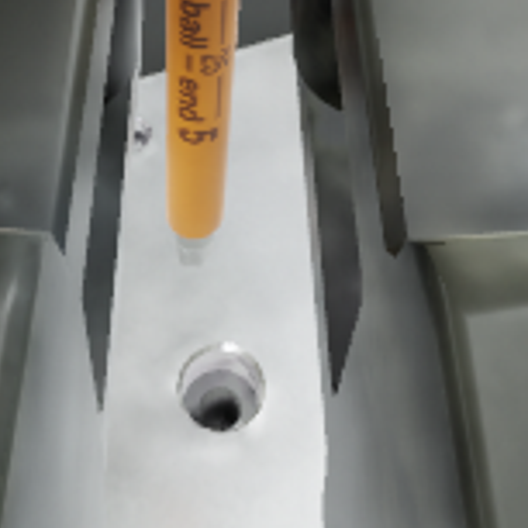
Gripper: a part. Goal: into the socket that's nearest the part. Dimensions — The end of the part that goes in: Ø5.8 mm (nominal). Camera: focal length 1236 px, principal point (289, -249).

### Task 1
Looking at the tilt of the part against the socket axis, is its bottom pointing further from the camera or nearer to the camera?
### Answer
further
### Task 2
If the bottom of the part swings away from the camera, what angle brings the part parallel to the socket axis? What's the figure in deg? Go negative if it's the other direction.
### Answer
-5
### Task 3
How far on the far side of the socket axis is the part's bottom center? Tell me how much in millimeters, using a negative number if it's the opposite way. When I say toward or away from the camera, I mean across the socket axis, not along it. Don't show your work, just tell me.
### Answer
+4.7
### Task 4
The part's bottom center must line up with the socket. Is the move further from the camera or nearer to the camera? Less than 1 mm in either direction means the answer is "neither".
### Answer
nearer
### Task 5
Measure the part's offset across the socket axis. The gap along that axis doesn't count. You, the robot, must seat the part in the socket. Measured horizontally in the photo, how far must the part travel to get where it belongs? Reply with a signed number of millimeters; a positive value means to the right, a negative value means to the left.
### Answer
+5.0 mm
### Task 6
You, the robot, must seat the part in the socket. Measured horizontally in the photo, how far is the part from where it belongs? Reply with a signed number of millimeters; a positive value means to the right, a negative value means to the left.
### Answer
-5.0 mm
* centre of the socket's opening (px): (221, 387)
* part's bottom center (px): (193, 253)
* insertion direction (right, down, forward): [-0.07, 0.80, 0.59]
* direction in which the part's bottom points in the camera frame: [-0.07, 0.75, 0.66]
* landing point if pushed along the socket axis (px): (189, 354)
